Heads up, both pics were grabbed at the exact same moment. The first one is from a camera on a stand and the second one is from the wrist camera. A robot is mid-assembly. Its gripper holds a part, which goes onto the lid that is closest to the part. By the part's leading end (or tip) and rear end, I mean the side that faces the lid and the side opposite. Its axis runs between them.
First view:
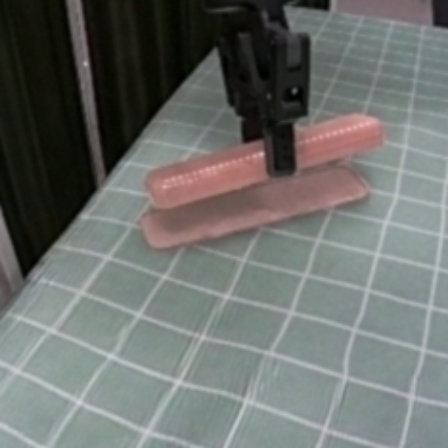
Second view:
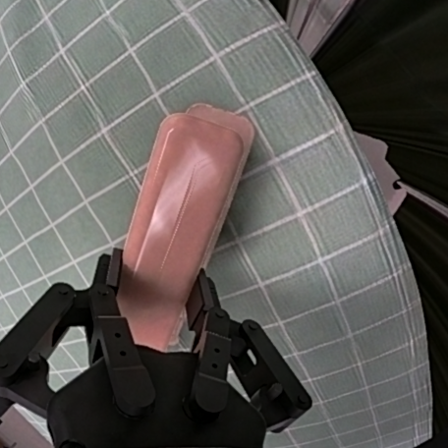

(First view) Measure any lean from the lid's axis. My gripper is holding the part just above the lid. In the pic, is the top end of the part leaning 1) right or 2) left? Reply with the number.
2

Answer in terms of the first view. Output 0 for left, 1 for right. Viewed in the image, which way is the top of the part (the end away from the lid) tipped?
0

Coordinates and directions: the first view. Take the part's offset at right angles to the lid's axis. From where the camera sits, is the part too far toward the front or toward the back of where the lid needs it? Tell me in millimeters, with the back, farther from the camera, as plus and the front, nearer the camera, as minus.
-3 mm

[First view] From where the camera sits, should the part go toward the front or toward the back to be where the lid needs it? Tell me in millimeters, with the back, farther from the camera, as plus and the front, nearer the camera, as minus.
+3 mm

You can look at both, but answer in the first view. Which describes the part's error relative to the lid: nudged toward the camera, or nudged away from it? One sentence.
It's nudged toward the camera.

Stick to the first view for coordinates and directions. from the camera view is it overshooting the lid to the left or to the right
to the right

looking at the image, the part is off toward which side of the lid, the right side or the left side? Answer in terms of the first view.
the right side

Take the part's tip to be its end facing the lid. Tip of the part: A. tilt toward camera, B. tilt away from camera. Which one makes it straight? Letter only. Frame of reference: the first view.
B

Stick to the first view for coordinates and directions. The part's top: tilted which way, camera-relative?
Away from the camera.

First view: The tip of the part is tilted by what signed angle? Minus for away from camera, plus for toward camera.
+19°
